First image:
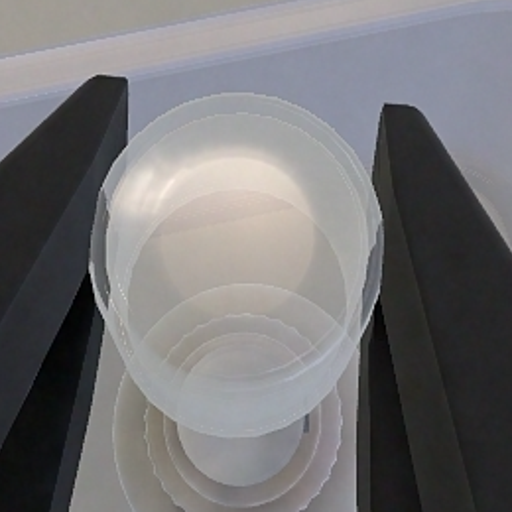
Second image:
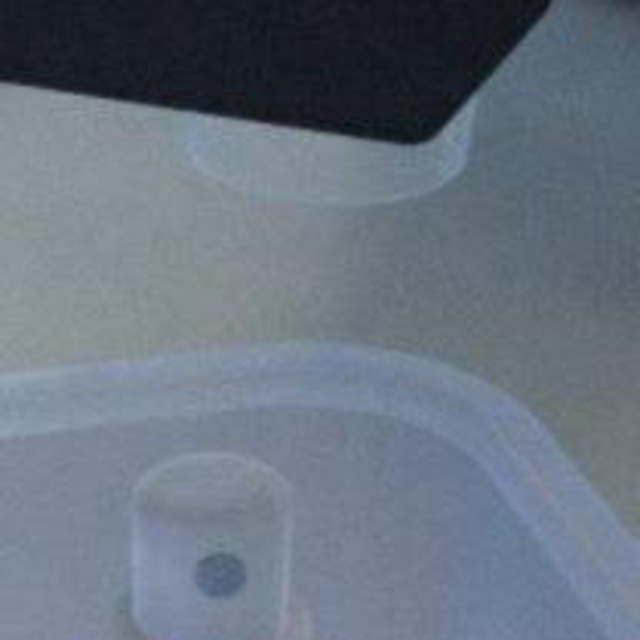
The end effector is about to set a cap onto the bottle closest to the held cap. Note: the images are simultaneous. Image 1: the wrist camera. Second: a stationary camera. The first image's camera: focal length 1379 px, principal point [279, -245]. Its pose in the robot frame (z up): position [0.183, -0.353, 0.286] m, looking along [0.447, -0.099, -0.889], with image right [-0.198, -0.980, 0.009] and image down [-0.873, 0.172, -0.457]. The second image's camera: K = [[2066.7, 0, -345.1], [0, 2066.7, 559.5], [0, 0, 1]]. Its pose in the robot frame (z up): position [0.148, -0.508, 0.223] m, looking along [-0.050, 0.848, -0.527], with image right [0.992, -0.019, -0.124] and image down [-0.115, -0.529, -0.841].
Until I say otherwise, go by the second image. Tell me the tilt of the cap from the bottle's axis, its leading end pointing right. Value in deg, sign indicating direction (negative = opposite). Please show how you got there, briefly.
Leading end at [322, 153]
10 mm back along its center line: [337, 31]
If it were straight, that would be at [328, 30]
The difference has a component of 9.8 px right
At about 13.7 px/mm, that's 9.8 / 13.7 = 0.7 mm
Its upper end leans asin(0.7 / 10) = 4° that way, so its leading end points left
=> -4

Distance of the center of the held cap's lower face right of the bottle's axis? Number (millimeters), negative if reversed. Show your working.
Leading end at [322, 153], bottle at [212, 485]
Gap along the axis ≈ 30.6 mm
Pushed straight on, it lands at [305, 484]
Its miss has a component of 93.3 px right
Scale that way ≈ 11.89 px/mm
Offset = 93.3 / 11.89 = 7.8 mm
=> 7.8

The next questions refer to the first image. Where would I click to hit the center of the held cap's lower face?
[237, 302]

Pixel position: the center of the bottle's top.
[240, 413]

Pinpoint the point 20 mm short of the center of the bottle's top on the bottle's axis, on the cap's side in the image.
[236, 405]

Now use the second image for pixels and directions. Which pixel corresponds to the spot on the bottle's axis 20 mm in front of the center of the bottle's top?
[216, 278]

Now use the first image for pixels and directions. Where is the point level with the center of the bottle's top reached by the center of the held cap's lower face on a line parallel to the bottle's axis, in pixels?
[242, 332]

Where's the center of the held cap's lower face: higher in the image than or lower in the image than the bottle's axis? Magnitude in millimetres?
Higher, 7.9 mm

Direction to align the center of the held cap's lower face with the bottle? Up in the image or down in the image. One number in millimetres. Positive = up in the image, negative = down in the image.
-7.9
